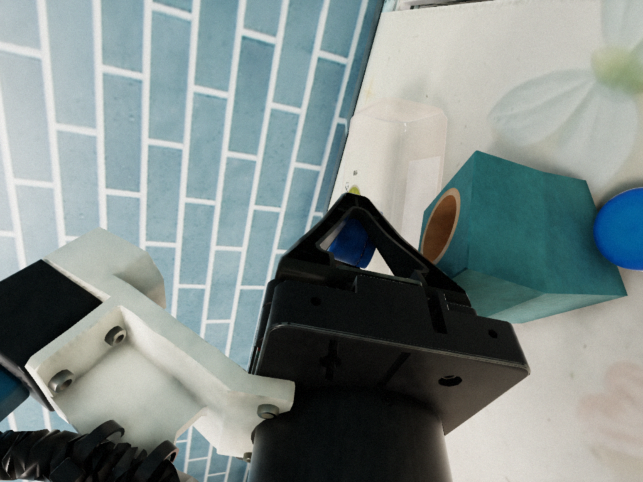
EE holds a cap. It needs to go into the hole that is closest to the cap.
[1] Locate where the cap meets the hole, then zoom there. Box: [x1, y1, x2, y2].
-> [330, 150, 530, 350]
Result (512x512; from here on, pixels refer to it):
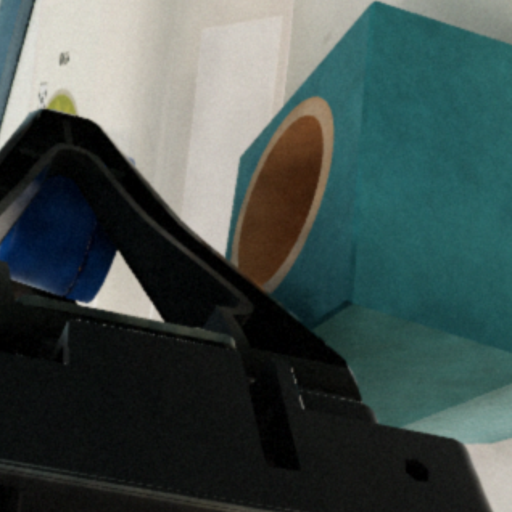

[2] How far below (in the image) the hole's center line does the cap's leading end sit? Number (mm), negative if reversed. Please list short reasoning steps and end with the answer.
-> Leading end at (109, 230), hole at (277, 201)
Gap along the axis ≈ 23.0 mm
Pushed straight in, it lands at (218, 265)
Its miss has a component of 77.6 px down in the image
Scale that way ≈ 5.34 px/mm
Offset = 77.6 / 5.34 = 14.5 mm
So: 14.5

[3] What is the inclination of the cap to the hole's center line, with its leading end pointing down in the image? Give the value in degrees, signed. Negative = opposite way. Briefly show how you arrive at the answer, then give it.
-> Leading end at (109, 230)
10 mm back along its center line: (61, 216)
If it were straight, that would be at (61, 215)
The difference has a component of 0.3 px down in the image
At about 5.03 px/mm, that's 0.3 / 5.03 = 0.1 mm
Its rear end leans asin(0.1 / 10) = 1° that way, so its leading end points up in the image
So: -1

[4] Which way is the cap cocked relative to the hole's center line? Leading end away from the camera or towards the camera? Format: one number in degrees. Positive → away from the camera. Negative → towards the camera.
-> 0

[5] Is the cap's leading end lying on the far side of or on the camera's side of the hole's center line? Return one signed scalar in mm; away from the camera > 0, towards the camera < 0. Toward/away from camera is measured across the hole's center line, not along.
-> 20.6

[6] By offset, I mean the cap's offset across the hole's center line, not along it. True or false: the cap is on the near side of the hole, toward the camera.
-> False

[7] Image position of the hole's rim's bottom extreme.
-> (247, 287)

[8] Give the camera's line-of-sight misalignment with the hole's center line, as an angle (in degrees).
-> 71

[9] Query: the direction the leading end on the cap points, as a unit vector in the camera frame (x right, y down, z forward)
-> [0.96, 0.29, 0.03]

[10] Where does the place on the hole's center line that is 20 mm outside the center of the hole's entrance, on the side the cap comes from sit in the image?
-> (169, 167)

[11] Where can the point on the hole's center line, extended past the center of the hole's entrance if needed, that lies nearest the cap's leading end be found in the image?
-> (153, 162)
